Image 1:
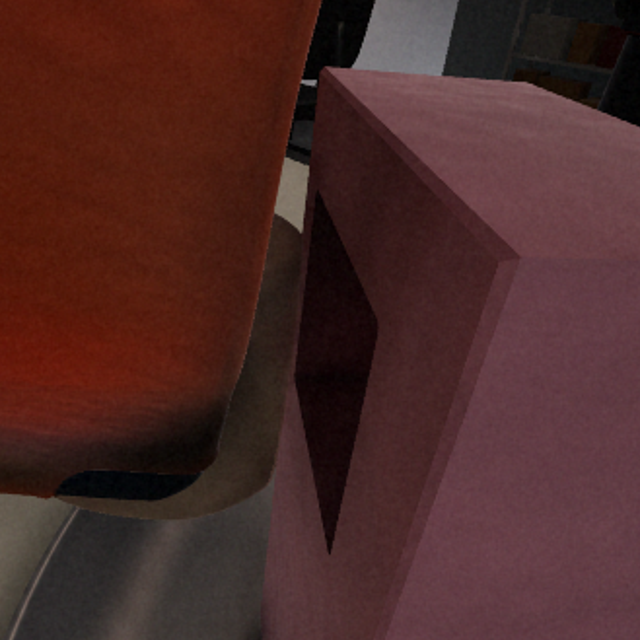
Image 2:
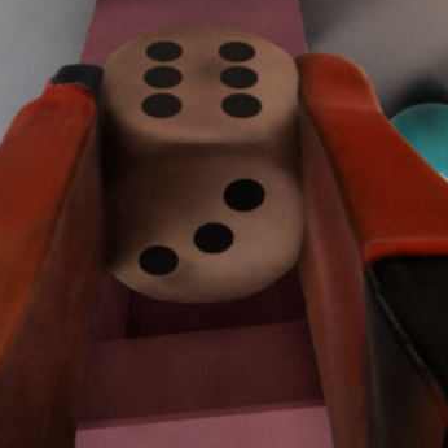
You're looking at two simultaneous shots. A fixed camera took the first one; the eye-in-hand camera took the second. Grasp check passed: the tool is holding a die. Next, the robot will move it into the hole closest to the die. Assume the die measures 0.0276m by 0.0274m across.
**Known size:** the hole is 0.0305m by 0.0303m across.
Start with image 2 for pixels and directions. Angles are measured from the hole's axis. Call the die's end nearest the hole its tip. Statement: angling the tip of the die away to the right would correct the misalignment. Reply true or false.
true
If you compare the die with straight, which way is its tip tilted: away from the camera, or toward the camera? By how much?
Away from the camera, 4 degrees
